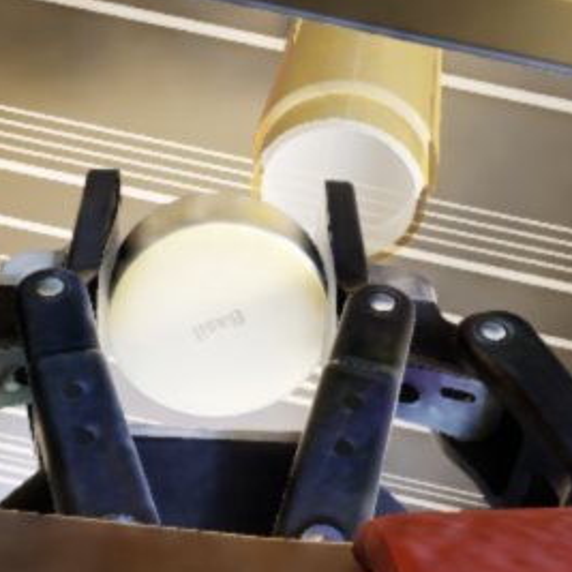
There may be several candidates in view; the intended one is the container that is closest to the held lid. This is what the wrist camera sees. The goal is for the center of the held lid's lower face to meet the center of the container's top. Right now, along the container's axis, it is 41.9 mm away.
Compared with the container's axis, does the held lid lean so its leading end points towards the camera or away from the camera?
Away
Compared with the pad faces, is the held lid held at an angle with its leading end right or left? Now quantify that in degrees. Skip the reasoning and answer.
Left, 1°
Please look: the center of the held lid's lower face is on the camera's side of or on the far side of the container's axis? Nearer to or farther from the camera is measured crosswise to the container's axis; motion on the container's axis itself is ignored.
Far side
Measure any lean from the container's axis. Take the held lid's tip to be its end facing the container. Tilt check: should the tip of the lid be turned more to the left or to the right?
right
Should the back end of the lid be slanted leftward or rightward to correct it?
It should be slanted leftward.
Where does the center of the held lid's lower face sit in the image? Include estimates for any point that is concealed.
(218, 291)
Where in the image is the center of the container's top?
(342, 170)
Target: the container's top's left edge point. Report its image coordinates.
(253, 148)
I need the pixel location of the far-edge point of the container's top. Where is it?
(322, 241)
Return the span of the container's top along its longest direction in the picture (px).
182 px
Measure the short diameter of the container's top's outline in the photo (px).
154 px
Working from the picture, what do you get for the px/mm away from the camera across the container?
3.7
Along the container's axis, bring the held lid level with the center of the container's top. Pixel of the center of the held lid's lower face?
(252, 182)
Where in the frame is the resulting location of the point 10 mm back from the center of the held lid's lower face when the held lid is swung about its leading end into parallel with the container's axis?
(208, 323)
